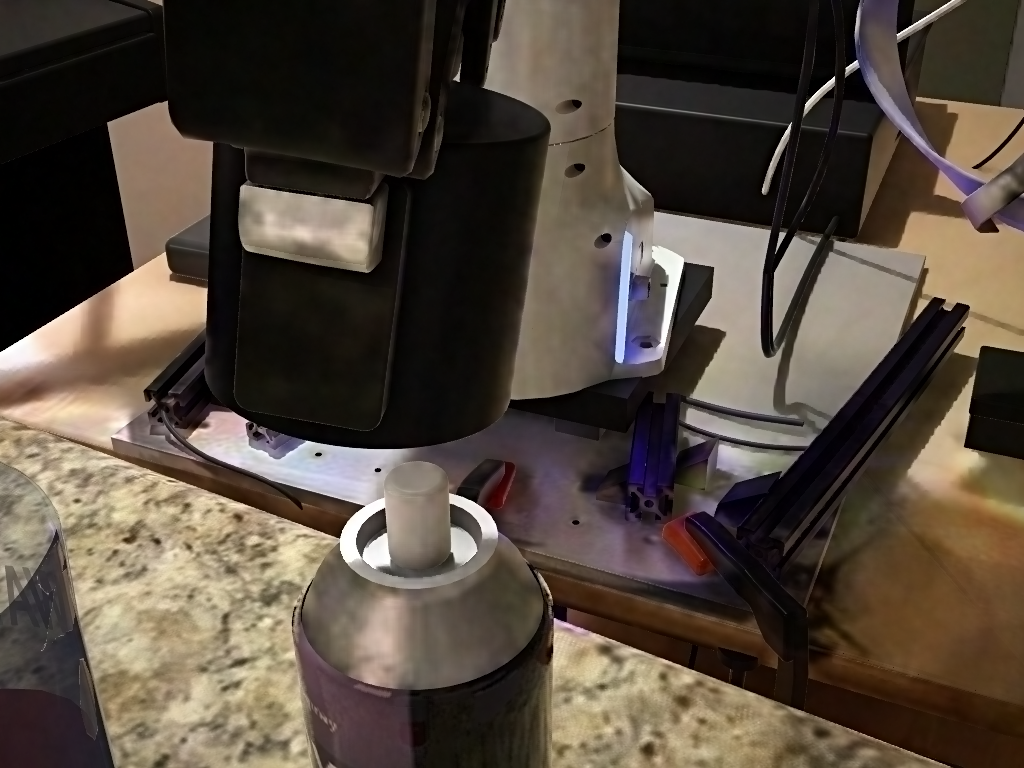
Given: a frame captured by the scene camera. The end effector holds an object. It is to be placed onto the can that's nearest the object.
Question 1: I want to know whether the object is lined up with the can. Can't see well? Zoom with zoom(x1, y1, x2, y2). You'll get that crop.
zoom(140, 260, 550, 670)
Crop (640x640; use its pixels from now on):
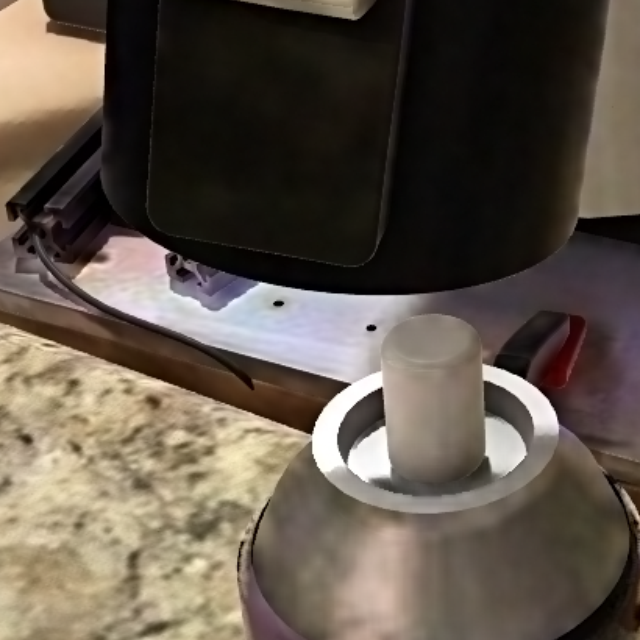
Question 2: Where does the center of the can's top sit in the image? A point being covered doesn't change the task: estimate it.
(430, 338)
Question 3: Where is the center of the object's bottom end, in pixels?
(344, 184)
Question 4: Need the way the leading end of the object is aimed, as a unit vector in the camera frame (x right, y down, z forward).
[-0.14, 0.90, 0.41]
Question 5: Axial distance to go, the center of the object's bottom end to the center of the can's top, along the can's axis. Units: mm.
24.1 mm
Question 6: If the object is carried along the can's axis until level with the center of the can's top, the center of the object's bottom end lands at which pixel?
(359, 364)
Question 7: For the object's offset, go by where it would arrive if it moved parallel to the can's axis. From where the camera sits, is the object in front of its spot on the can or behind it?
in front
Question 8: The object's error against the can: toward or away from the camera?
Toward
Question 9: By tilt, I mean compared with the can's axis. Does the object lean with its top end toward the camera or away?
away
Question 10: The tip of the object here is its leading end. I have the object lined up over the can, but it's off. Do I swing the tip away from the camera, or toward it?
Away from the camera.
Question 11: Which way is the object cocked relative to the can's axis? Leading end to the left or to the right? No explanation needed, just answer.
Left
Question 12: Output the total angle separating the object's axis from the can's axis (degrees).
10.5°
